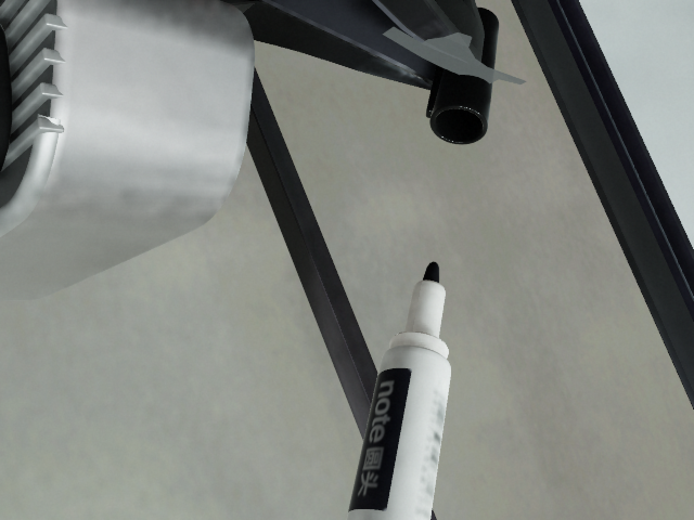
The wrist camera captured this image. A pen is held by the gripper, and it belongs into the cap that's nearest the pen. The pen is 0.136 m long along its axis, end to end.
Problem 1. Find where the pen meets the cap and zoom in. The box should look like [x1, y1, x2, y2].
[290, 10, 670, 390]
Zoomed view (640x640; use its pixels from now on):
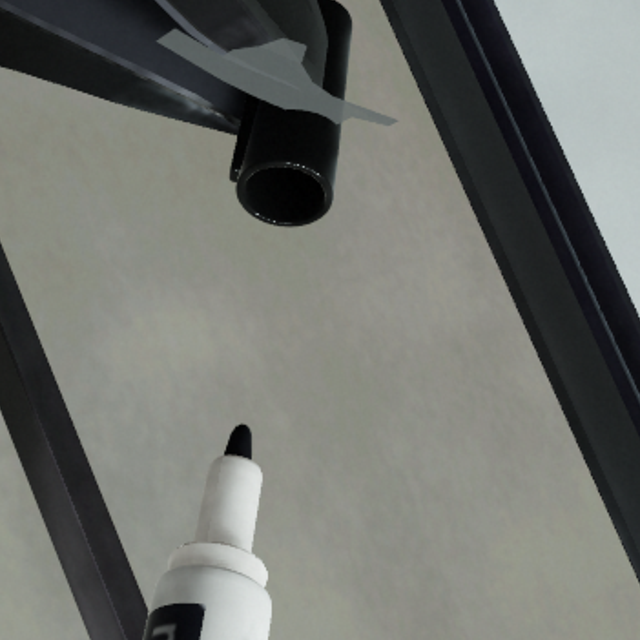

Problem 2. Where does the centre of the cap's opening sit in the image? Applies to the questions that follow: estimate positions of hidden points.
[283, 196]

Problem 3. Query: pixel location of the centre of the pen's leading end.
[243, 425]

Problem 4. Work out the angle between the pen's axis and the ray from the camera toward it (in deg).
54 degrees

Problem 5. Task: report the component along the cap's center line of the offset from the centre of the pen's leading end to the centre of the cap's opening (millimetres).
34.5 mm

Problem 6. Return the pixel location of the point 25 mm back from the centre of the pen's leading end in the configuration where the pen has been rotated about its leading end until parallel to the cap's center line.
[211, 592]

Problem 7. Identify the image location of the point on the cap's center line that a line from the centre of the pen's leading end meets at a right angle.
[245, 394]

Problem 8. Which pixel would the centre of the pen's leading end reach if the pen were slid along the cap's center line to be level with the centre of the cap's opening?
[279, 232]

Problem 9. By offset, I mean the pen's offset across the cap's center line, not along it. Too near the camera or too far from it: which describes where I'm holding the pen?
Too far from it.

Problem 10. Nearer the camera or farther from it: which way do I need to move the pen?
Nearer the camera.

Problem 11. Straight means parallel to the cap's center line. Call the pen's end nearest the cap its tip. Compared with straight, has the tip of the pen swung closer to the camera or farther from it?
farther
